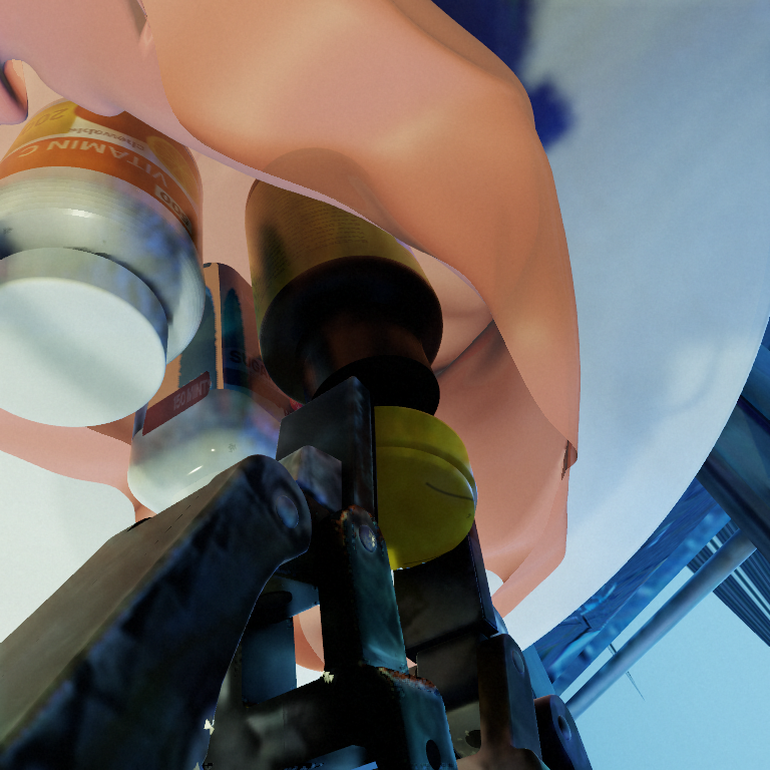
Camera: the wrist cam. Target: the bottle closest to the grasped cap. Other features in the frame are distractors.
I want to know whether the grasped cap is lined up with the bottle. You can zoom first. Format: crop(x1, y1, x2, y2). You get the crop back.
crop(230, 310, 510, 590)
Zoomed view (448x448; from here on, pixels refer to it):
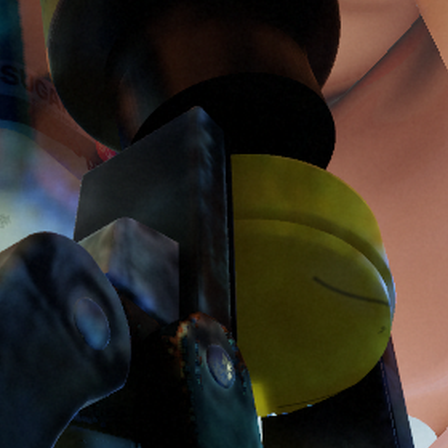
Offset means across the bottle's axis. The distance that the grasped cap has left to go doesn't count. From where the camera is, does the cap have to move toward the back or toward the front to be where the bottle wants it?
front
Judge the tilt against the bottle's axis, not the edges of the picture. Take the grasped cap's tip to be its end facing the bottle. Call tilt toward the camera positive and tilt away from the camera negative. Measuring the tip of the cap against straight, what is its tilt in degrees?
-6°
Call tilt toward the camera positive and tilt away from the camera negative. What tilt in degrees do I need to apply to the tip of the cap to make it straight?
+6°
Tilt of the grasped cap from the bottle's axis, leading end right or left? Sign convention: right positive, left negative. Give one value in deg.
11
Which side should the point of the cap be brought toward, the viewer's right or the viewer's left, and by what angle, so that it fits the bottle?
The viewer's left, 11°
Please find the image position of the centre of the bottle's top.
[233, 157]
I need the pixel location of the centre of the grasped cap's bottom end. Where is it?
[247, 256]
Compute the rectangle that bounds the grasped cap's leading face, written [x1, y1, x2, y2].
[112, 154, 381, 342]
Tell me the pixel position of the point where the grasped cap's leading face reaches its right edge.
[380, 233]
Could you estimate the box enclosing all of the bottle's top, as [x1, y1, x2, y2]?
[126, 71, 335, 231]
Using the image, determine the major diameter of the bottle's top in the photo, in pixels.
215 px
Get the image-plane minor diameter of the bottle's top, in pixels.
151 px
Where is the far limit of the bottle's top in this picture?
[253, 224]
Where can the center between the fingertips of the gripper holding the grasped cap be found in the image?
[243, 236]
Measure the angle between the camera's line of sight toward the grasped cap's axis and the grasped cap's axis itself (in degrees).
47 degrees
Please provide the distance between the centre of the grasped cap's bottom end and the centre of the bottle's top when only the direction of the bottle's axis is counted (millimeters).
9 mm
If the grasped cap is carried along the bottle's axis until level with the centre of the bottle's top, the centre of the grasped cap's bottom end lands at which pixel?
[234, 212]
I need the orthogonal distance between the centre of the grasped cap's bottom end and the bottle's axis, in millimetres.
12 mm
